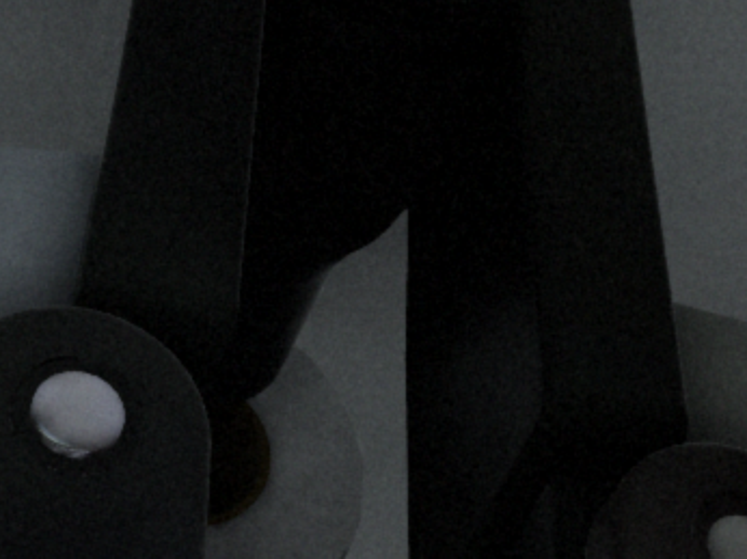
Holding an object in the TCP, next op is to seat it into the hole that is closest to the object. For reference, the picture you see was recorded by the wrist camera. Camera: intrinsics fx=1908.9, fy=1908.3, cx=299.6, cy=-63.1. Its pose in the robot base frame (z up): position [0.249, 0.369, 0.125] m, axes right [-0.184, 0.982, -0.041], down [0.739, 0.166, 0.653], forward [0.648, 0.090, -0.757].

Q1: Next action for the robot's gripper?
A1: Tilt the object's rear end 7 deg to the far side, pivoting on its leading end. Move the object 1.1 mm right and 2.3 mm to the near side. Then slide it straight in.
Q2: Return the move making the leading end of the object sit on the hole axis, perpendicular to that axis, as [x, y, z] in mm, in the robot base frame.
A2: [0.0, 0.4, 2.5]
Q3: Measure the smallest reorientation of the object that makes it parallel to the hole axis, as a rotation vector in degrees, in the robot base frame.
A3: [-1, -6, -2]
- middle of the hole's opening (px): [182, 445]
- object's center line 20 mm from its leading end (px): [280, 197]
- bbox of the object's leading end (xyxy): [145, 281, 283, 405]
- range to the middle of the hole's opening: 15.5 cm
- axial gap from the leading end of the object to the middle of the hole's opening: 10.2 mm
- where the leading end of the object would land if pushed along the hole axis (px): [180, 417]
